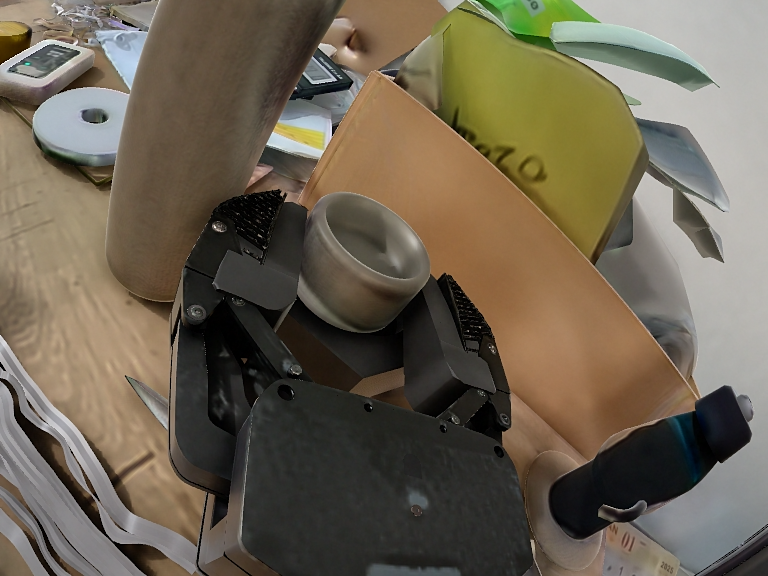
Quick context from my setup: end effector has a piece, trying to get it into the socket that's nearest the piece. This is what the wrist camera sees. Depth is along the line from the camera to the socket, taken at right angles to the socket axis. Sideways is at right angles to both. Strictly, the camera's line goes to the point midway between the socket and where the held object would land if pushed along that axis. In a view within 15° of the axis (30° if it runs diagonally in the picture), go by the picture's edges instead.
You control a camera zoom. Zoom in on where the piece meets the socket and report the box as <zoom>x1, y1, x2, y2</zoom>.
<zoom>200, 160, 450, 410</zoom>
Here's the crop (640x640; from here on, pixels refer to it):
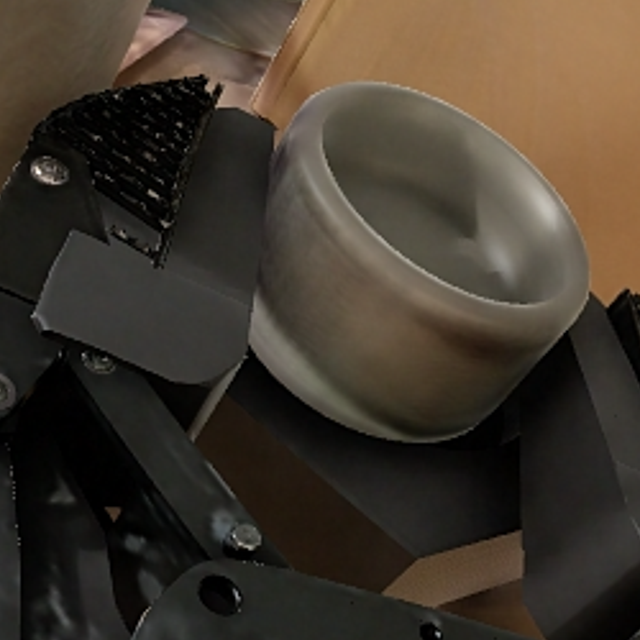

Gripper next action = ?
Shift the piece 8.8 mm to the right and 11.3 mm away from the viewer. Then push it straight in.

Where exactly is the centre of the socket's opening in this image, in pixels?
(415, 322)

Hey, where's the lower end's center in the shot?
(361, 320)

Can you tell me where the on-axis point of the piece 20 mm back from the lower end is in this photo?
(411, 252)

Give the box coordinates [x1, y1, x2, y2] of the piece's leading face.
[222, 212, 488, 446]

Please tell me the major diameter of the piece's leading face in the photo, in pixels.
299

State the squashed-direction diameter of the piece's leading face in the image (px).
188

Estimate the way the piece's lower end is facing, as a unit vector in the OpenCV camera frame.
[-0.52, 0.63, 0.57]

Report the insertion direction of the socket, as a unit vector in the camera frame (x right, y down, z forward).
[-0.53, 0.62, 0.58]

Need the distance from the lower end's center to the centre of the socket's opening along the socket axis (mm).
0.8

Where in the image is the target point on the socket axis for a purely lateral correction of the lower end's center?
(417, 320)

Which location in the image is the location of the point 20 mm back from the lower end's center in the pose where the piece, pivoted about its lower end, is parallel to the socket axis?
(411, 253)

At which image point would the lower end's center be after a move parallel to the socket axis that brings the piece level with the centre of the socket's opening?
(359, 323)
